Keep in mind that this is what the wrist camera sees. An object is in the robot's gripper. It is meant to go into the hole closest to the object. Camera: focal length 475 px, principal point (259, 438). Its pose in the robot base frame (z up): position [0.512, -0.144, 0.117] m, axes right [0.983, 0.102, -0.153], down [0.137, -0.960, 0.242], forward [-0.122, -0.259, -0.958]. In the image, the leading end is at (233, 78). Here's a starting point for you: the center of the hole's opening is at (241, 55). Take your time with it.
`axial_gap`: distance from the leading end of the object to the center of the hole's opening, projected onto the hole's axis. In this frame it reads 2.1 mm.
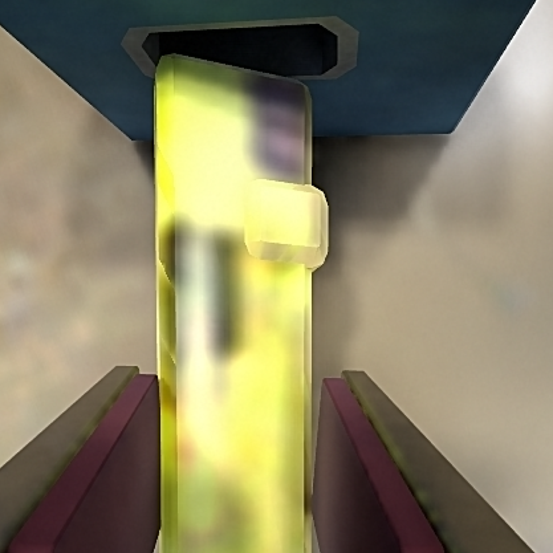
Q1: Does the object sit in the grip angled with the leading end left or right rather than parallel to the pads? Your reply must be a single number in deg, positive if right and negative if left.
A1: -1

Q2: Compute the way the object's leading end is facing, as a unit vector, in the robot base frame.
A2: [-0.14, 0.97, -0.20]

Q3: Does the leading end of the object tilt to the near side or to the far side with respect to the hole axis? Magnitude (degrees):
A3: 12° to the far side

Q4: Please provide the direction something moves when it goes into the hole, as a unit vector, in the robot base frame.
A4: [-0.07, 1.00, 0.00]

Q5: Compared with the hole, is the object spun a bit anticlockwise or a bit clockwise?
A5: clockwise

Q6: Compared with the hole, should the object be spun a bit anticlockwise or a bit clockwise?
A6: anticlockwise

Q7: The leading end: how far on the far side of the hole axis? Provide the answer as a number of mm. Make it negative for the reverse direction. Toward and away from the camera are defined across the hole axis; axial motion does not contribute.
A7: 2.4

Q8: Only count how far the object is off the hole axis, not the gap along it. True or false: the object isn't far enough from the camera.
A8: False

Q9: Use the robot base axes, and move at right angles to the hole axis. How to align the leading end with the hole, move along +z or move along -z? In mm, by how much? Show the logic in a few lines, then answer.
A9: Move right ≈ 1.1 mm, along [0.98, 0.07, -0.21]
Move to the far side ≈ -2.4 mm, along [-0.21, -0.01, -0.98]
z: 1.1 × -0.21 + -2.4 × -0.98 = 2.1 mm
Answer: 2.1 mm +z

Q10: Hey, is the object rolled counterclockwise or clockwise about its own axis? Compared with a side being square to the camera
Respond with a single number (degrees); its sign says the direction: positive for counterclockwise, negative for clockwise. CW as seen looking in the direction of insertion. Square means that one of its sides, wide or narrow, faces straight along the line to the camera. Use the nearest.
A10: -14

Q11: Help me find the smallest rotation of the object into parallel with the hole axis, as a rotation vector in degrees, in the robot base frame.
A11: [12, 1, -4]

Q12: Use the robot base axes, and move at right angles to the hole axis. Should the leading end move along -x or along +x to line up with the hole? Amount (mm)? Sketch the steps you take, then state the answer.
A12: Move right ≈ 1.1 mm, along [0.98, 0.07, -0.21]
Move to the far side ≈ -2.4 mm, along [-0.21, -0.01, -0.98]
x: 1.1 × 0.98 + -2.4 × -0.21 = 1.6 mm
Answer: 1.6 mm +x

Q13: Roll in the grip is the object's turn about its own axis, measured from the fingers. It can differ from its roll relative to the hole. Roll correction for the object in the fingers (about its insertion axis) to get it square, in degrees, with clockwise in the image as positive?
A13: -15°

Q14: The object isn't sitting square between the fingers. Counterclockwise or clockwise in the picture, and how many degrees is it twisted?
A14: Clockwise, 15°

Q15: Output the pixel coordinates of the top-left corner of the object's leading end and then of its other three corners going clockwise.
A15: (160, 42), (313, 75), (294, 108), (155, 81)

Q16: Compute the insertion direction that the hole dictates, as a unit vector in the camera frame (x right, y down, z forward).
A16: [0.03, -0.97, -0.25]

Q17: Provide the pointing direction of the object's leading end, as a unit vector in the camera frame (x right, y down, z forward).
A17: [0.00, -1.00, -0.04]

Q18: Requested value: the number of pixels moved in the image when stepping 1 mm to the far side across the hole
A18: 3.5

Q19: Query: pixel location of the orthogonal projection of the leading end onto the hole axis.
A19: (241, 71)

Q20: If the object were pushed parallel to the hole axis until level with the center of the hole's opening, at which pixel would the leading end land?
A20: (234, 63)
